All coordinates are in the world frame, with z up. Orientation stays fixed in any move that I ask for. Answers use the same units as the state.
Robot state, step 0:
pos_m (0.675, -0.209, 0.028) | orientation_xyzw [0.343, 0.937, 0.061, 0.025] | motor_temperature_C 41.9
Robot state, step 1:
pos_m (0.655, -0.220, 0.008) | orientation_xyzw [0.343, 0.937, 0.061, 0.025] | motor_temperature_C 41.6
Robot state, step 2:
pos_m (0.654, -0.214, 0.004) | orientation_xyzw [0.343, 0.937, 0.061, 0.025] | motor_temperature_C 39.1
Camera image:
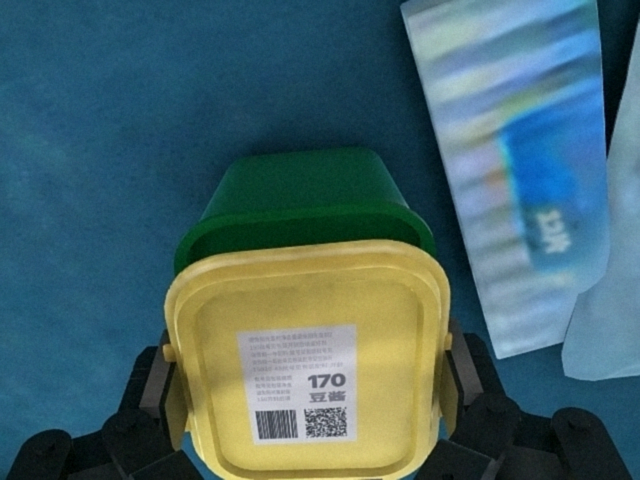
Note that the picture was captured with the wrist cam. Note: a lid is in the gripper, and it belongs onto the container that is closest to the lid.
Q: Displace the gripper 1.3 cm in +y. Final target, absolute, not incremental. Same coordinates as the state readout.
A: (0.654, -0.201, 0.004)
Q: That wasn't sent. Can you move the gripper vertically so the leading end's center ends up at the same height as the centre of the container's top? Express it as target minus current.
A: (0.000, 0.000, -0.011)
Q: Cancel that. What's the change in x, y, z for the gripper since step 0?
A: (-0.021, -0.005, -0.024)
